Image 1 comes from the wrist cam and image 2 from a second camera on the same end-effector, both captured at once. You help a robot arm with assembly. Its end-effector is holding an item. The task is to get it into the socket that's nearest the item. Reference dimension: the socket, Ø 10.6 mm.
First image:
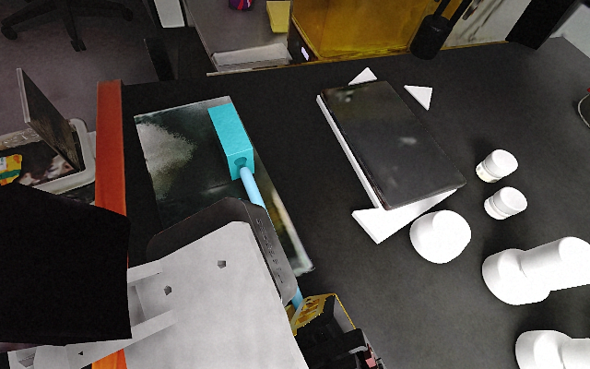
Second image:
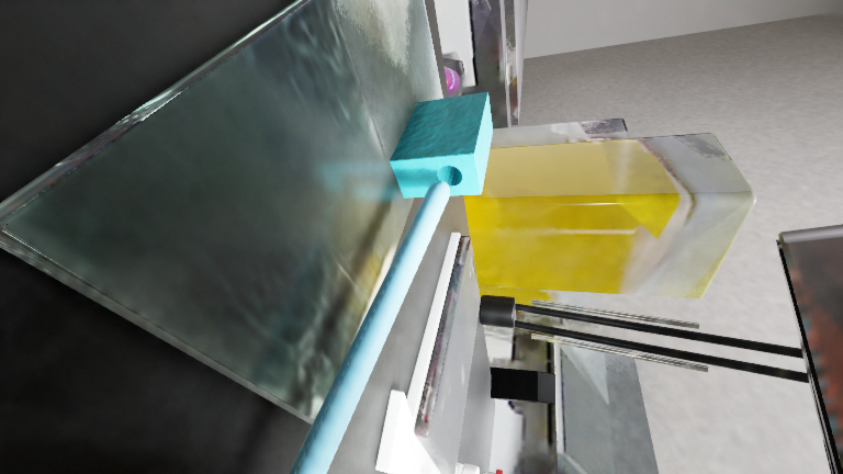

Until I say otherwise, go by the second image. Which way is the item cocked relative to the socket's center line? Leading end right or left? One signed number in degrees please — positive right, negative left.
6
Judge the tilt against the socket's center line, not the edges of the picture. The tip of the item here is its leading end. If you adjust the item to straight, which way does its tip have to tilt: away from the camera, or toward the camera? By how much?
Away from the camera, 3 degrees
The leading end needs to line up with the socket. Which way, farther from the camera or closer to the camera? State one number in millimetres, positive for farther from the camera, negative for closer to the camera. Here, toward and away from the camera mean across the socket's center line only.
-1.0
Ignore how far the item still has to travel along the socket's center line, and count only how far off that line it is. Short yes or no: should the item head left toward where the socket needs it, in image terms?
No
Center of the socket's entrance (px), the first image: [240, 161]
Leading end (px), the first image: [243, 169]
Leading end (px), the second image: [441, 186]
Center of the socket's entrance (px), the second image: [449, 176]
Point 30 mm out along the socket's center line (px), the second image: [435, 227]
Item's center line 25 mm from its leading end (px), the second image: [420, 231]
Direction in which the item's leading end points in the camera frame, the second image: [0.34, -0.74, 0.58]
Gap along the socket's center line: 6.6 mm
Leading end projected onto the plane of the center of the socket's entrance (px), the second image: [444, 176]
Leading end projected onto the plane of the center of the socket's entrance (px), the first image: [240, 162]
